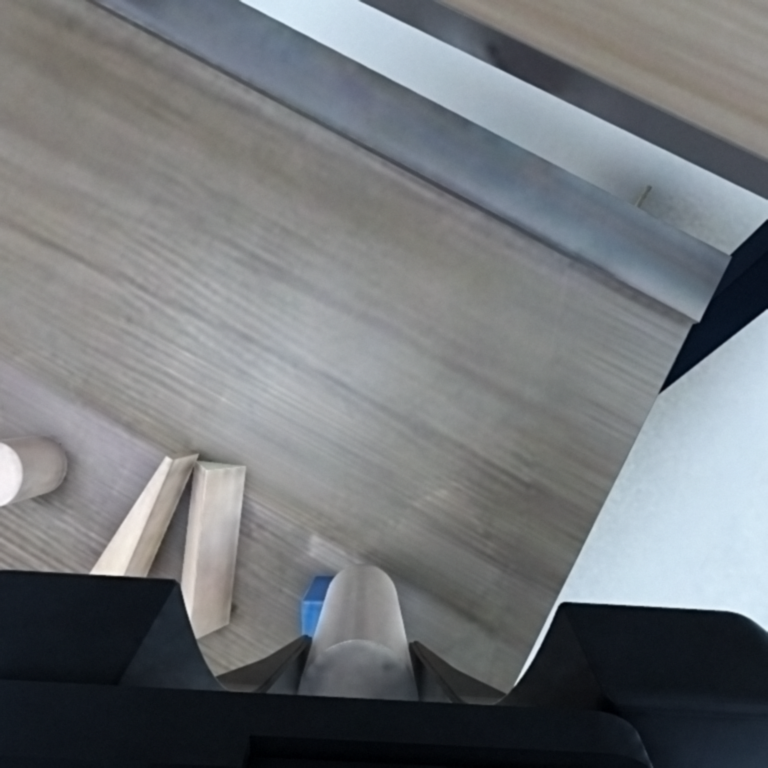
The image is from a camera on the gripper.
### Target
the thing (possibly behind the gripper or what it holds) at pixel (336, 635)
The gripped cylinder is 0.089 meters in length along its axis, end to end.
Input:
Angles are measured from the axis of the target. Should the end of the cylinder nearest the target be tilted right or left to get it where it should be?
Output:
right

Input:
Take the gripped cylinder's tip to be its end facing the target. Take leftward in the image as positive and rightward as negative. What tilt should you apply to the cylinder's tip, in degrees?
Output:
-2.5°

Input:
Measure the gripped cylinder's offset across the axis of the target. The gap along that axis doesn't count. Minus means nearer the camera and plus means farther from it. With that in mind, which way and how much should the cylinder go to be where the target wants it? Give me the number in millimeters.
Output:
+19 mm

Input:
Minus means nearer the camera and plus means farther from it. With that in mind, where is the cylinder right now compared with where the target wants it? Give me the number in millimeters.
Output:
-19 mm

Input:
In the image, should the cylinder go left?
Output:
Yes

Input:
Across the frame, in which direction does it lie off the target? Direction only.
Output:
right

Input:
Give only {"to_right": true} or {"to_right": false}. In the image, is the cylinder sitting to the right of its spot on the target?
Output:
{"to_right": true}

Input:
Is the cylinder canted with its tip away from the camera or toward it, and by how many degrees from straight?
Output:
Tip away from the camera, 7.7°

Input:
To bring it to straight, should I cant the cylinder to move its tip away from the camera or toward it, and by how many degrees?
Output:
Tip toward the camera, 7.7°

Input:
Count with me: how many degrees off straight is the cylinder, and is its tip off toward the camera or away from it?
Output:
7.7 degrees, away from the camera.
